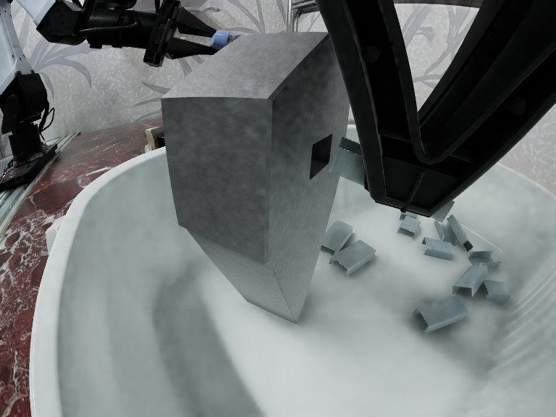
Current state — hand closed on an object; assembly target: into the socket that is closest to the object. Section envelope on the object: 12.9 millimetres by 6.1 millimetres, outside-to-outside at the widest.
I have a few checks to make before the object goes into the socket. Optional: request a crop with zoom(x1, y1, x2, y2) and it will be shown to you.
zoom(270, 90, 370, 190)
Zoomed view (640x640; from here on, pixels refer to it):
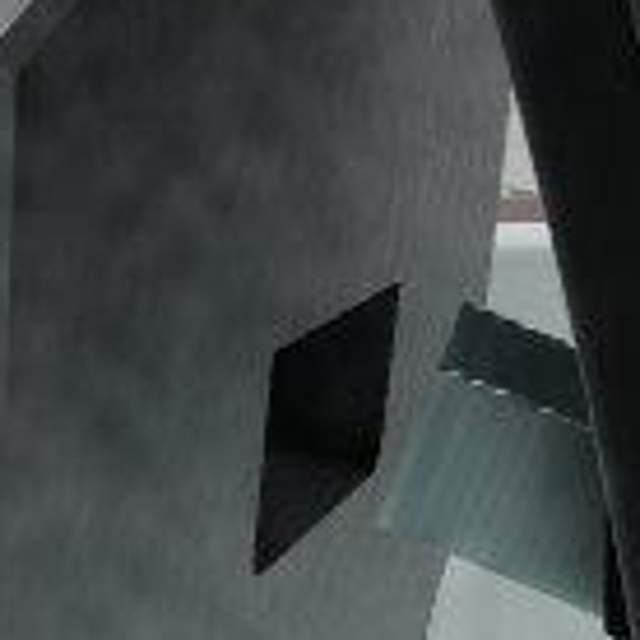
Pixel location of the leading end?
(423, 404)
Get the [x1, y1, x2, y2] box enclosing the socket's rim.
[250, 279, 401, 585]
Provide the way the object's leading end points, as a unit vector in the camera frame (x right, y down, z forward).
[-0.91, -0.39, 0.14]
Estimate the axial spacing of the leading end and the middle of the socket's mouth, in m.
0.0043
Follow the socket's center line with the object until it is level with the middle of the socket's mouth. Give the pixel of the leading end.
(314, 381)
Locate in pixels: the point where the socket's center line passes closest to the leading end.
(435, 441)
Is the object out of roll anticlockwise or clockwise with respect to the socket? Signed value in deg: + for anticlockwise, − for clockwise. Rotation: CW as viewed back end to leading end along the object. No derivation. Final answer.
-3
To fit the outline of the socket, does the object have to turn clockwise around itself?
No
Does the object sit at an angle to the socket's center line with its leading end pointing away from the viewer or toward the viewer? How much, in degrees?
13 deg toward
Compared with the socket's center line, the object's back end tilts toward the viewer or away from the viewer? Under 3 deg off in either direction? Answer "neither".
Away
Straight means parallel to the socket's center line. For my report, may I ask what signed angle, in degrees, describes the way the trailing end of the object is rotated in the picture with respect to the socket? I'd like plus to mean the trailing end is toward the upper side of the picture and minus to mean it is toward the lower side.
-10°
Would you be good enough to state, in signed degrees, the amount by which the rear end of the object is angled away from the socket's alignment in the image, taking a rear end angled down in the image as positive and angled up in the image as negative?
+10°
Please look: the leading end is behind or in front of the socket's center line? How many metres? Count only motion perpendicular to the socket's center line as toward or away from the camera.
0.0034 m in front
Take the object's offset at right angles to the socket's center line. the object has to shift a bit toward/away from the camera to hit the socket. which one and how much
away, 3.4 mm
